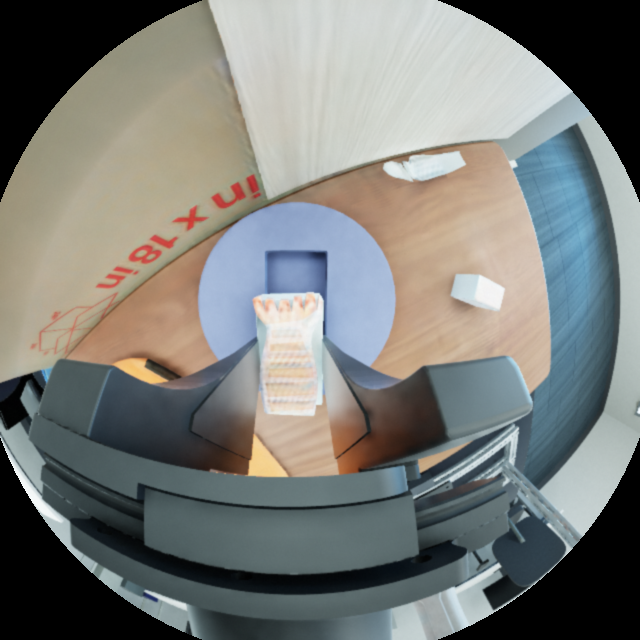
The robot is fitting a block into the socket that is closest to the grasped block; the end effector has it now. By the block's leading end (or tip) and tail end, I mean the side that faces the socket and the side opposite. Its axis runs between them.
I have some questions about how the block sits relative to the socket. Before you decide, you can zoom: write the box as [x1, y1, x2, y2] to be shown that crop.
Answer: [100, 120, 400, 420]
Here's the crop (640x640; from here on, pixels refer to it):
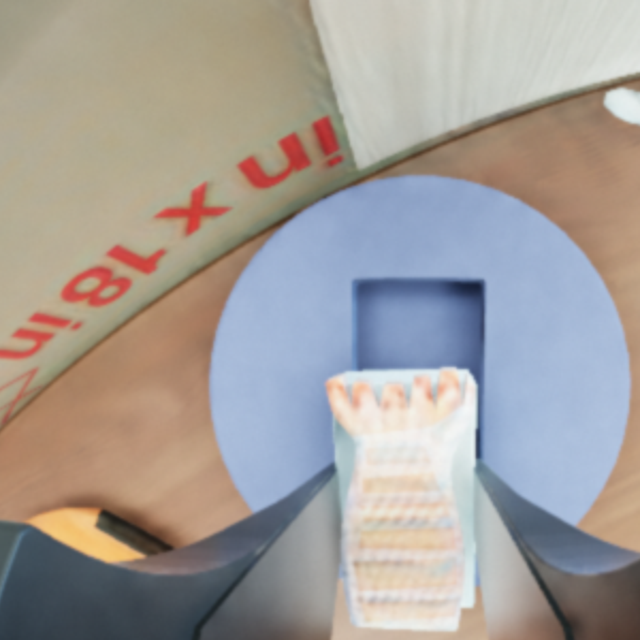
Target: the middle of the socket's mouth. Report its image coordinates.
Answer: (418,395)
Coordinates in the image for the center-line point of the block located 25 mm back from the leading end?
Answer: (406,512)
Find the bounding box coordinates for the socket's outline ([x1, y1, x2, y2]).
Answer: [352, 278, 485, 506]
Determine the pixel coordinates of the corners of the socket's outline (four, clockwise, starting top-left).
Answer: (352,278), (485,278), (482,505), (356,506)
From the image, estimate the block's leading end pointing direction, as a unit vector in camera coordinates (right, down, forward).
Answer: [-0.08, -0.25, 0.96]
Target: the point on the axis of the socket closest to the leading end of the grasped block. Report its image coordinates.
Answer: (417,396)
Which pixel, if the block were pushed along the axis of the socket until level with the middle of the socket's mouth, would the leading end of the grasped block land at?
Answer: (409,476)
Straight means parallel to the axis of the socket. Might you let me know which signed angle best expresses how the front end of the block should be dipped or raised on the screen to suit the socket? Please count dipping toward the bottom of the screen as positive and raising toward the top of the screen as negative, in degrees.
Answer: +4°
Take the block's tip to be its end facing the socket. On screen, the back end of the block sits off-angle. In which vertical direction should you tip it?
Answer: Up
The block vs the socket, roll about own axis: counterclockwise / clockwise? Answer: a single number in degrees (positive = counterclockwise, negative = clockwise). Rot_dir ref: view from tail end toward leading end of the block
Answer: 1
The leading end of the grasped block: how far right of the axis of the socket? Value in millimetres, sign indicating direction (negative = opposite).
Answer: -3
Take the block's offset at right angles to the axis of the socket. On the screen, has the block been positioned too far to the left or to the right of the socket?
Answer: It has been positioned too far to the left.
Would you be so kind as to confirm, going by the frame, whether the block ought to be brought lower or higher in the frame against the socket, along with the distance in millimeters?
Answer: Higher, 25 mm
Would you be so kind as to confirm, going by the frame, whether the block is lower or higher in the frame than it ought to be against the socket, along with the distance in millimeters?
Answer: Lower, 25 mm
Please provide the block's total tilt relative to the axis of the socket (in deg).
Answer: 4°
